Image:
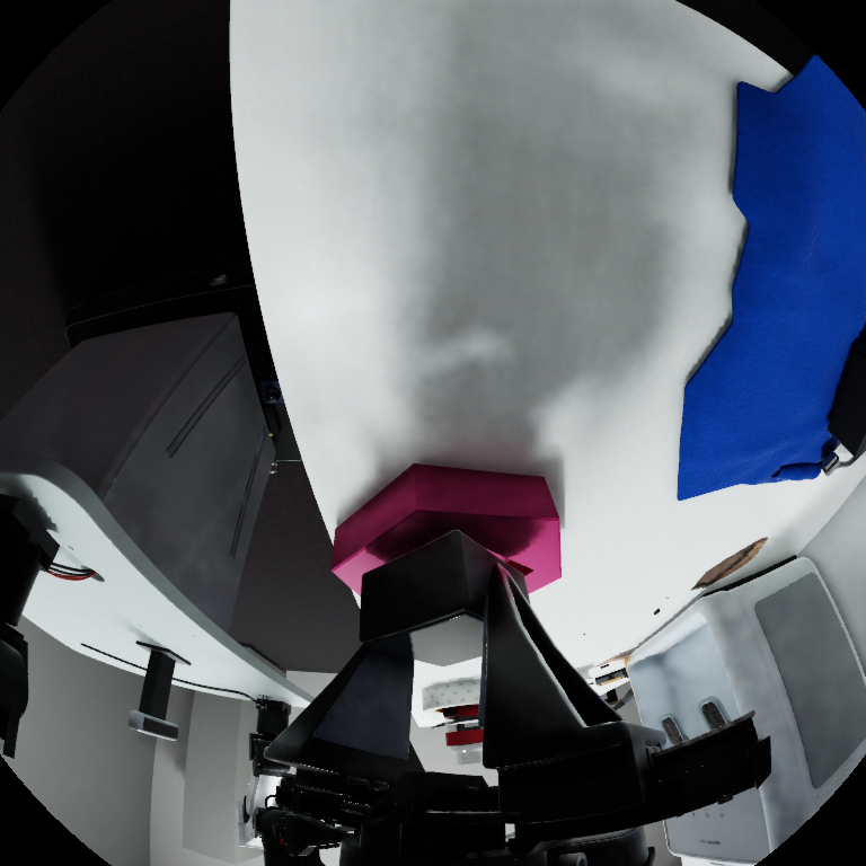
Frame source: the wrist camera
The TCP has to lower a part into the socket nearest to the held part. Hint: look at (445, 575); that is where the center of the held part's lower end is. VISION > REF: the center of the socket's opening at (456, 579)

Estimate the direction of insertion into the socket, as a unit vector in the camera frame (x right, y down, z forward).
[-0.07, -0.65, 0.76]
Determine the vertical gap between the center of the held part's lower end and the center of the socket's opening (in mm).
8.1 mm
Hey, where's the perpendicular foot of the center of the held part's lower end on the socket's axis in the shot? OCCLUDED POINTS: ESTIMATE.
(458, 594)
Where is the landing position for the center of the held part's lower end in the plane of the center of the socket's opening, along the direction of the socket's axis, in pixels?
(443, 558)
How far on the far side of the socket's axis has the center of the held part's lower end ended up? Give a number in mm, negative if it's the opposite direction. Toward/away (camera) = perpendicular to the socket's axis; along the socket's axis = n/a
-21.2
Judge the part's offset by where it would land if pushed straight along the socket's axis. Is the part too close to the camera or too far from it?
Too close
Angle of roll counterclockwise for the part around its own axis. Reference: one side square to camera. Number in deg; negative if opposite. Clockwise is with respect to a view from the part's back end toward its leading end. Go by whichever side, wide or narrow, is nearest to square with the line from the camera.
+35
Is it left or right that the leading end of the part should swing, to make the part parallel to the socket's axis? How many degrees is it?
left, 1 degree
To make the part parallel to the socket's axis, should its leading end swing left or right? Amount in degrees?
left, 1 degree
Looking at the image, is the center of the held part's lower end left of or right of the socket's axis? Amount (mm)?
left, 4.5 mm
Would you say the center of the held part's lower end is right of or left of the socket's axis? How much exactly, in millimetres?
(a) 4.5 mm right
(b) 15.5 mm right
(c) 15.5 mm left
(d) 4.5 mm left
d
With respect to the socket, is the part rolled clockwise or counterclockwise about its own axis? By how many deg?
clockwise, 8 degrees
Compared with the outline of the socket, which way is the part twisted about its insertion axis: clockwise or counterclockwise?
It's twisted clockwise.
